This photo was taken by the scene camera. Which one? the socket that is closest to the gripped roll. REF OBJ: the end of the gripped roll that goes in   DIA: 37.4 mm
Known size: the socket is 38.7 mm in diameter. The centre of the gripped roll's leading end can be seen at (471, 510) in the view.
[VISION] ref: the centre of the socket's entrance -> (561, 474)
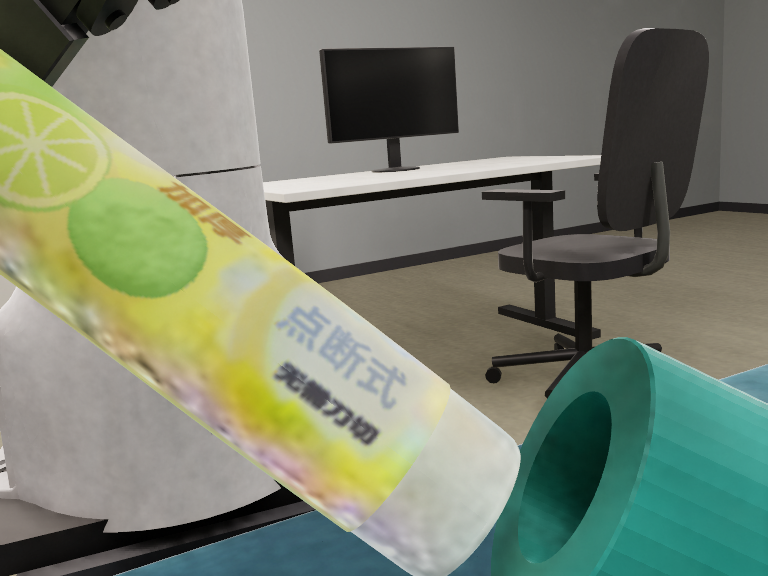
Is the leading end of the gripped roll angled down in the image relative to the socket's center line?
yes
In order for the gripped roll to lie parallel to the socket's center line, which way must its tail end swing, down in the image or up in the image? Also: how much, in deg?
11 degrees down
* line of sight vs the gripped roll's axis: 72 degrees
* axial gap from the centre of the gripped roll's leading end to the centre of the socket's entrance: 14 mm
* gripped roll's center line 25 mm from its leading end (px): (378, 441)
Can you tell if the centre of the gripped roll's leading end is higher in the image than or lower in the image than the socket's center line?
lower
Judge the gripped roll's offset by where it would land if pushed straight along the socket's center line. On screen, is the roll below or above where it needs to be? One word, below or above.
below
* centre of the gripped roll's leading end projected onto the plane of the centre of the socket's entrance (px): (532, 538)
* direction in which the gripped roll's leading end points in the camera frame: [0.80, 0.60, 0.03]
